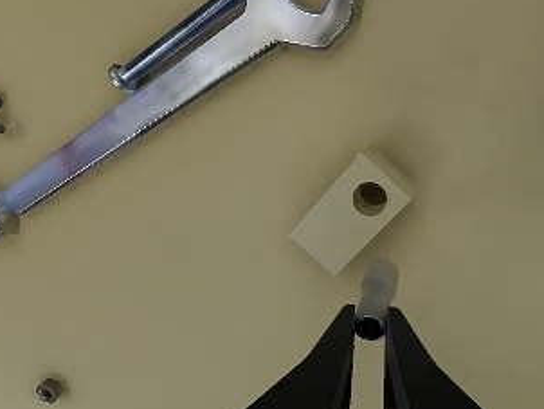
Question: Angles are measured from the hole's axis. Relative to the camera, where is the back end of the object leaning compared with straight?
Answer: Away from the camera

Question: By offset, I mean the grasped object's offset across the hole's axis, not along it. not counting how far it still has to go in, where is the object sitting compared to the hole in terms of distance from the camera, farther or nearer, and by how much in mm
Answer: farther, 17 mm

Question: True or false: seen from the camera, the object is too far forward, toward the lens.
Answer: False

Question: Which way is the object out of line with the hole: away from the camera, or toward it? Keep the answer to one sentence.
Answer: It is out of line away from the camera.

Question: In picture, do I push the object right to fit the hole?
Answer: No

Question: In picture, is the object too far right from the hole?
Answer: Yes
